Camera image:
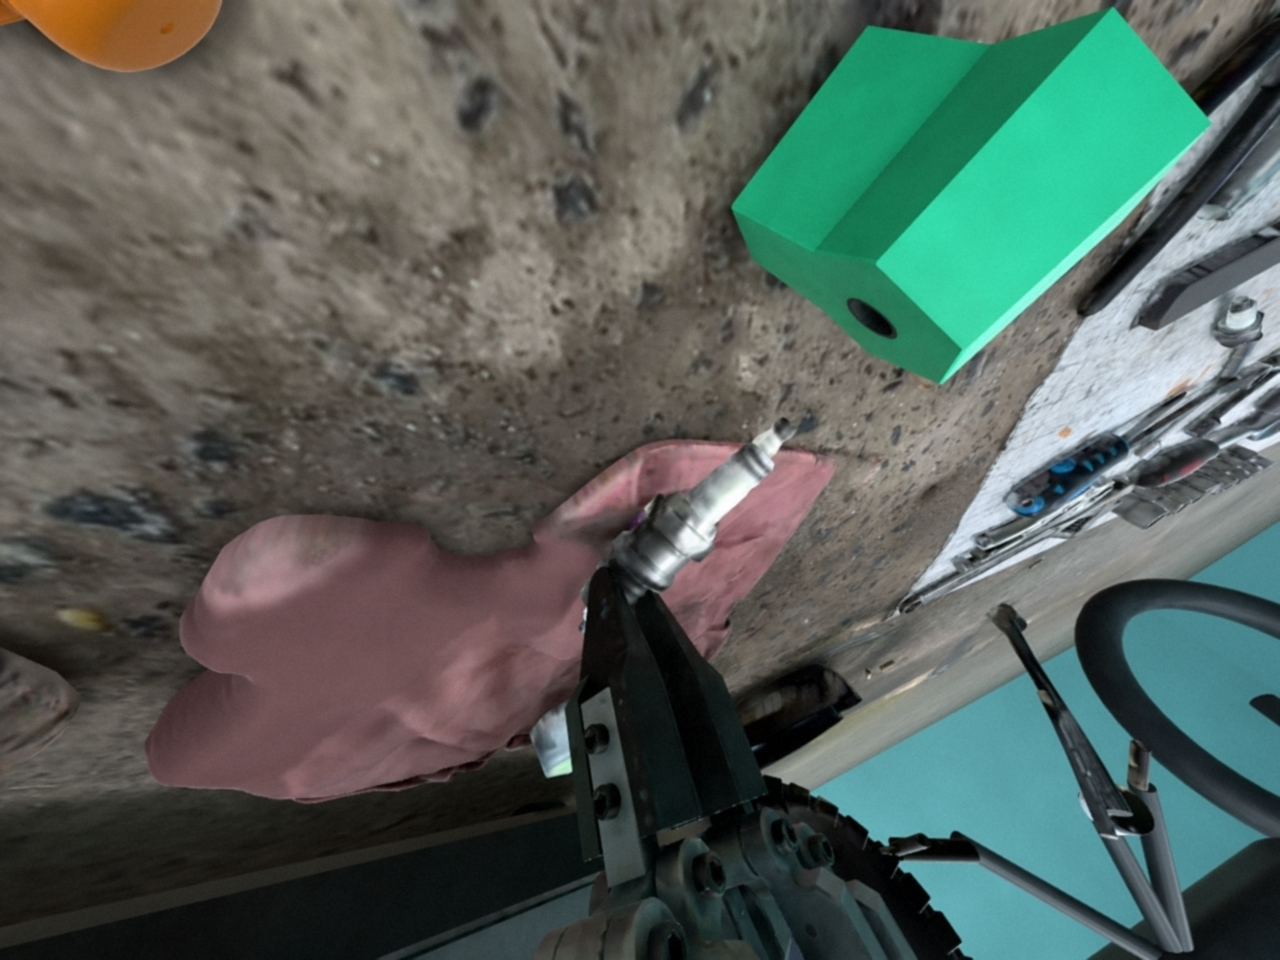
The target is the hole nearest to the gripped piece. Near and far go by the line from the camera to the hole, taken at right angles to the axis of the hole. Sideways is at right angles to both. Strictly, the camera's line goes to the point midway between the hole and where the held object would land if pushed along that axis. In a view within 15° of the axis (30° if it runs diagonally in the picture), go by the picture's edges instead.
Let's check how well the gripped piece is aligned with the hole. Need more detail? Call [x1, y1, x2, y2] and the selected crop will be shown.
[570, 240, 970, 640]
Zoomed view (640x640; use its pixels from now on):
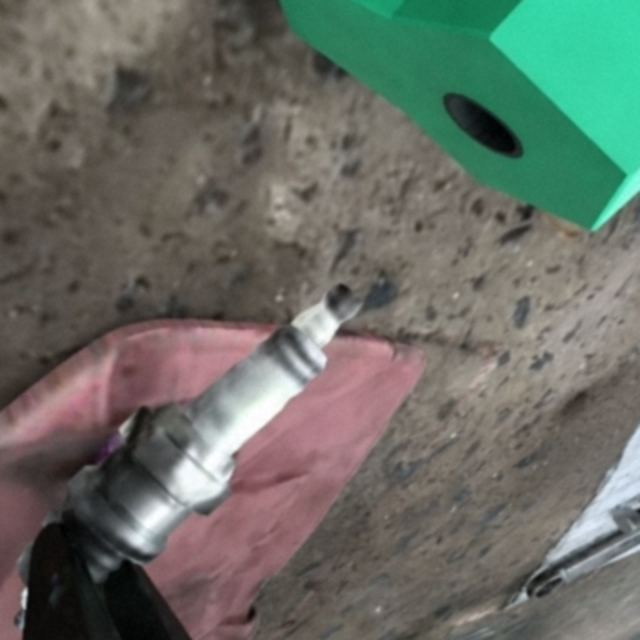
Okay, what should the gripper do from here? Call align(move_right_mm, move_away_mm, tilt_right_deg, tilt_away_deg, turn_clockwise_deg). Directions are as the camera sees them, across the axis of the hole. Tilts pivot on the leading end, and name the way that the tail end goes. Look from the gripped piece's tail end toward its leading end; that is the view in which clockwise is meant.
align(-3.9, 6.2, 1, 11, 0)
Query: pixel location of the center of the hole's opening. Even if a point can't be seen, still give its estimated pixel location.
(481, 126)
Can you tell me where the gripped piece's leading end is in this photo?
(350, 293)
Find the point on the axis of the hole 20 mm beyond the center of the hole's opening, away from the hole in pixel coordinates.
(388, 221)
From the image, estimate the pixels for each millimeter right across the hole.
6.1
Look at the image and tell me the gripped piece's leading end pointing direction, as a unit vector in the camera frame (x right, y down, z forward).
[0.69, -0.71, -0.12]
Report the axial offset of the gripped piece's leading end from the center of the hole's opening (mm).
33 mm
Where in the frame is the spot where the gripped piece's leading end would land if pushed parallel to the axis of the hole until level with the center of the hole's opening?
(511, 130)
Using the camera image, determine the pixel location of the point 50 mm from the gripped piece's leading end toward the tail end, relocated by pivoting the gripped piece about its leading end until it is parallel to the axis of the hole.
(159, 486)
